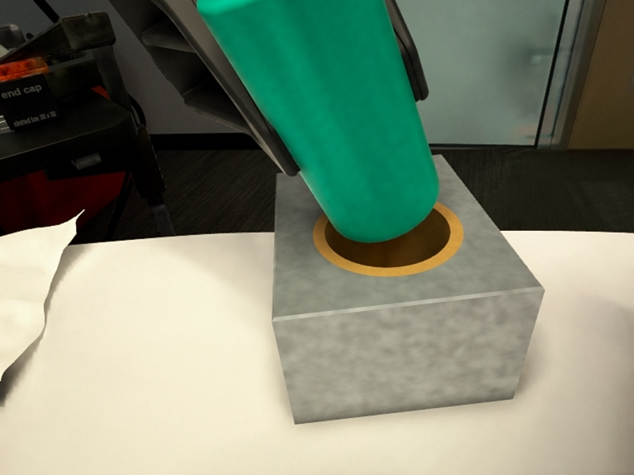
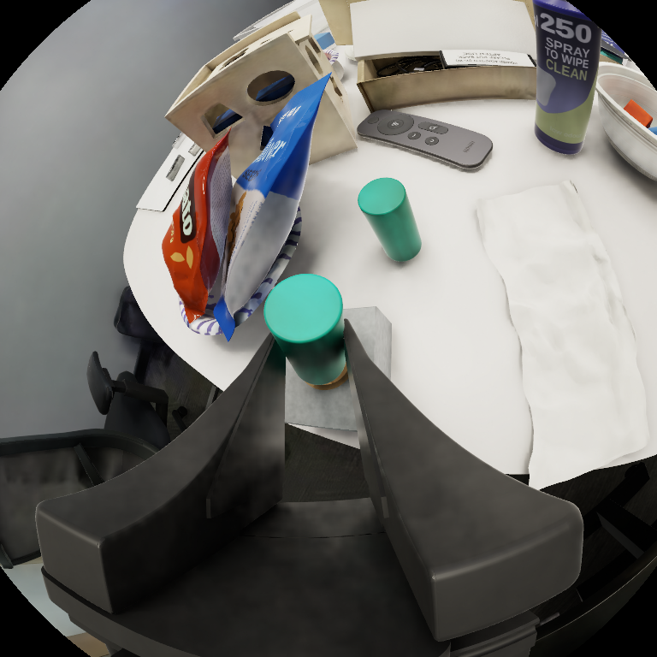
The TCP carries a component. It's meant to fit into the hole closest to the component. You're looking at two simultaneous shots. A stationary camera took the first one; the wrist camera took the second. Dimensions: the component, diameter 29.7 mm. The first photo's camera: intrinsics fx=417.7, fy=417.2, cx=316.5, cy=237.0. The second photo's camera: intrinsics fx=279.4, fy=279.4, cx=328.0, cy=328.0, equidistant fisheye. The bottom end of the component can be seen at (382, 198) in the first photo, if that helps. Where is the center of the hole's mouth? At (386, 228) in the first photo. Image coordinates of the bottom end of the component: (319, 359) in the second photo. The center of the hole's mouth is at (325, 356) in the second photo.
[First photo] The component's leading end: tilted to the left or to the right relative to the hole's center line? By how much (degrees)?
17 deg right
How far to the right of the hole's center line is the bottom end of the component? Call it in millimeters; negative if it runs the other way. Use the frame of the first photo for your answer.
-0.8
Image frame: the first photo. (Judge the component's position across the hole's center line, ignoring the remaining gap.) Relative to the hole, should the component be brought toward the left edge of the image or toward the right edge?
It should be brought toward the right edge.
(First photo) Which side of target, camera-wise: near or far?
Far.
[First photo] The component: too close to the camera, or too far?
Too far
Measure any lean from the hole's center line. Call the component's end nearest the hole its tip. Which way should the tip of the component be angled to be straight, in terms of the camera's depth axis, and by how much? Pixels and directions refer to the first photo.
Toward the camera, 16°
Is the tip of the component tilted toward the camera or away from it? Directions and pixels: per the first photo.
away
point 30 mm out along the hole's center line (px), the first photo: (386, 118)
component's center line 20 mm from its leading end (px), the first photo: (356, 140)
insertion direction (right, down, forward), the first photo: [0.09, 0.82, 0.57]
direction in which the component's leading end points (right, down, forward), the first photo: [0.41, 0.59, 0.69]
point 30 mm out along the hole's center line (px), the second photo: (298, 347)
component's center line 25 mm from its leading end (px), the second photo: (313, 342)
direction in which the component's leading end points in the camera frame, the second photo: [0.08, 0.43, 0.90]
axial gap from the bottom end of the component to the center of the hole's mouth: 7.7 mm
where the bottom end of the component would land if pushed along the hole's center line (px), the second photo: (325, 361)
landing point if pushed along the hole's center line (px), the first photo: (382, 222)
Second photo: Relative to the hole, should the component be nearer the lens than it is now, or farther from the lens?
Farther
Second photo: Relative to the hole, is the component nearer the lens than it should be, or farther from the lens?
Nearer
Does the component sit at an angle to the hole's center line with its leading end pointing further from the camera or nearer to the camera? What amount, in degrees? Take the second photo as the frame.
16 deg further
